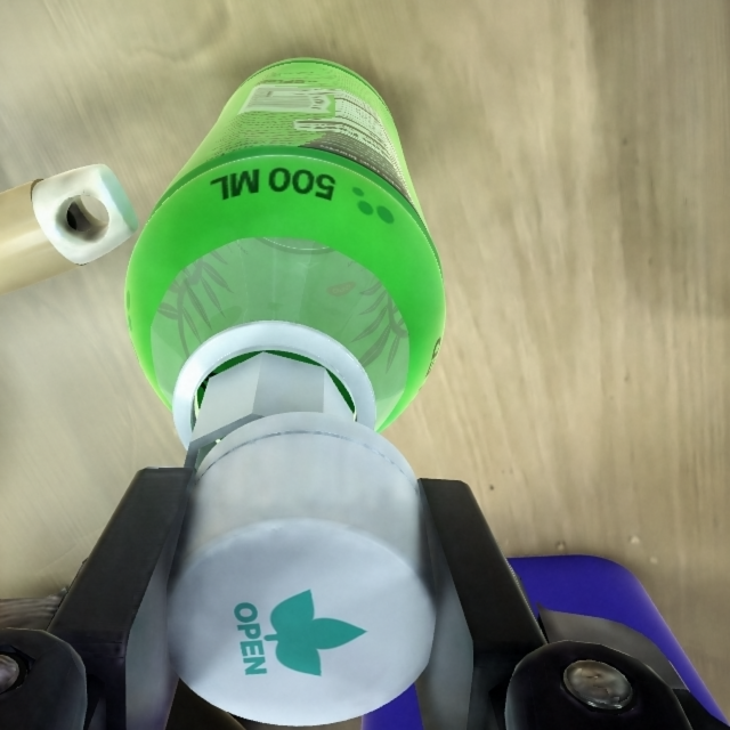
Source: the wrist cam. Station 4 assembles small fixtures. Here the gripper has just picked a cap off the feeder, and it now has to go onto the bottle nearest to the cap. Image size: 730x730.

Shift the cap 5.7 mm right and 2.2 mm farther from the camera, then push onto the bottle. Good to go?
No. That move goes the wrong way. Shift the cap 5.7 mm left and 2.2 mm farther from the camera. Then guide it straight on.
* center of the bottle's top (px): (265, 489)
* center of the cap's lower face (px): (306, 509)
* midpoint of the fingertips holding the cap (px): (303, 541)
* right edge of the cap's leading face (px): (420, 518)
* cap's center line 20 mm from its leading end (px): (299, 630)
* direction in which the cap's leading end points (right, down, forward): [-0.03, -0.46, 0.89]
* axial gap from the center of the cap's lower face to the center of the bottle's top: 6.3 mm
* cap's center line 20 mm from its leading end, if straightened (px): (300, 633)
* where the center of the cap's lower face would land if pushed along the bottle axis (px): (308, 479)
